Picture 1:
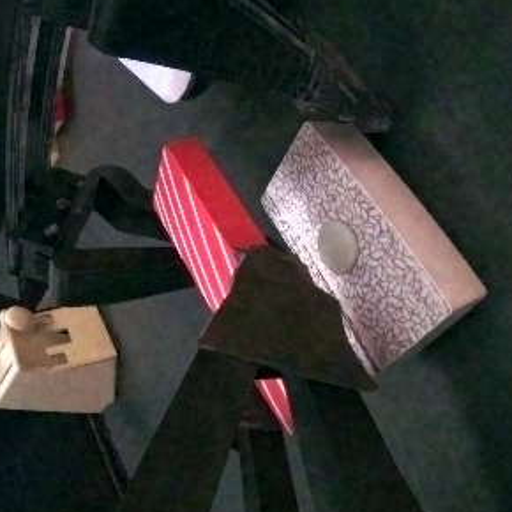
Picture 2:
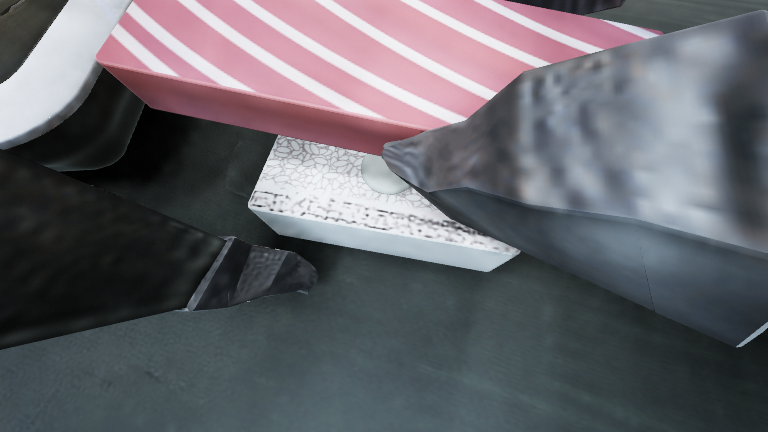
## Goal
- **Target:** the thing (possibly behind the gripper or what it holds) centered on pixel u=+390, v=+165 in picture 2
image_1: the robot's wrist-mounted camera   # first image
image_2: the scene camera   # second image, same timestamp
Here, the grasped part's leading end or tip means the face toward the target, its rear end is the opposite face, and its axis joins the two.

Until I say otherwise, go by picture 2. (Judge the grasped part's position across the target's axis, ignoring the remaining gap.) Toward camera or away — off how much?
3.0 mm toward the camera.
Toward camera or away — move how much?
3.0 mm away from the camera.
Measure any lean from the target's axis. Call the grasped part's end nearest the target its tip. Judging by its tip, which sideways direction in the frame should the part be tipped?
Right
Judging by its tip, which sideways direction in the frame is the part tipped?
Left
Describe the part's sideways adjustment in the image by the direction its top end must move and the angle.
Left, 3°
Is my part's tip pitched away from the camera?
Yes.
